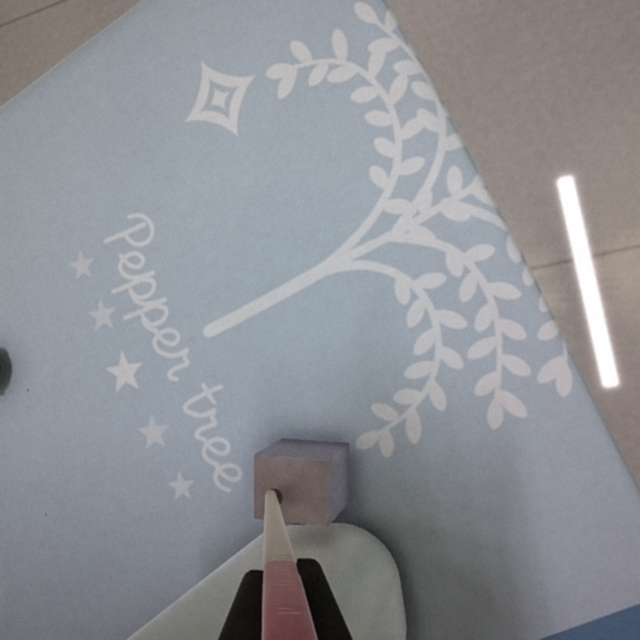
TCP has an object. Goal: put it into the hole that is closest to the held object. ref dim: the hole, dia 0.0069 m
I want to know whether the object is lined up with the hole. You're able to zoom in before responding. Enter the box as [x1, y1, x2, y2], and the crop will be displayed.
[210, 450, 310, 550]
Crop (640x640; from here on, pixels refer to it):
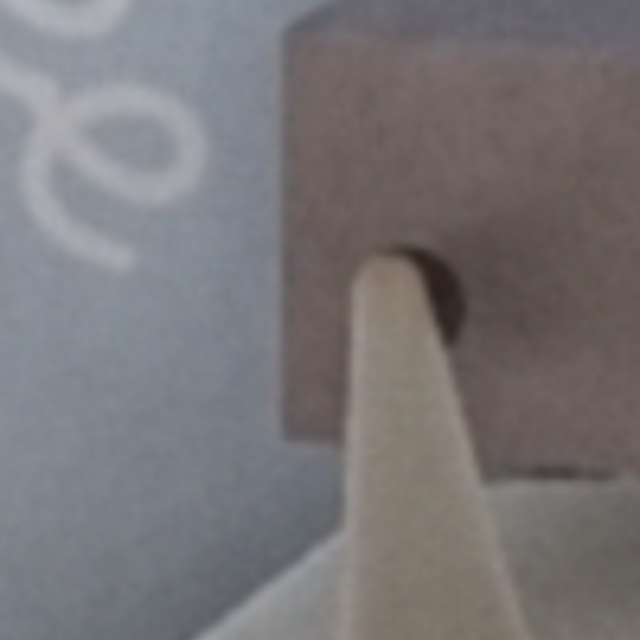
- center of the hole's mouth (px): (412, 302)
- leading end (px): (389, 289)
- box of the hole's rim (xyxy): [359, 246, 465, 359]
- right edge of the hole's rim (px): (465, 307)
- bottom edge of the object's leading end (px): (389, 326)
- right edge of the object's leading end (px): (424, 291)
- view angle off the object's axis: 5°
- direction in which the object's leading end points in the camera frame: [-0.08, 0.17, 0.98]
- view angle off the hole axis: 26°
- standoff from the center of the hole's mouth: 3.8 mm
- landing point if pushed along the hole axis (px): (411, 272)
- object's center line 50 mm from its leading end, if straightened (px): (17, 582)
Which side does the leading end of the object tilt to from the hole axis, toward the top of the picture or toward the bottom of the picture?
down
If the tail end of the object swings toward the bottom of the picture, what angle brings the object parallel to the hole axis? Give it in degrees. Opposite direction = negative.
12
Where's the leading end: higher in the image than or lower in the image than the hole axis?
higher
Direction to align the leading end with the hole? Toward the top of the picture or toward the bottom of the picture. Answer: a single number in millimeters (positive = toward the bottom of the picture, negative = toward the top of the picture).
1.9
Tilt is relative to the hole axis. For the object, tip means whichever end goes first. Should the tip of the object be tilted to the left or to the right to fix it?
The tip should be tilted to the right.
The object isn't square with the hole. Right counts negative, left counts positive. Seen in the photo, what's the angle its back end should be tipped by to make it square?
21°
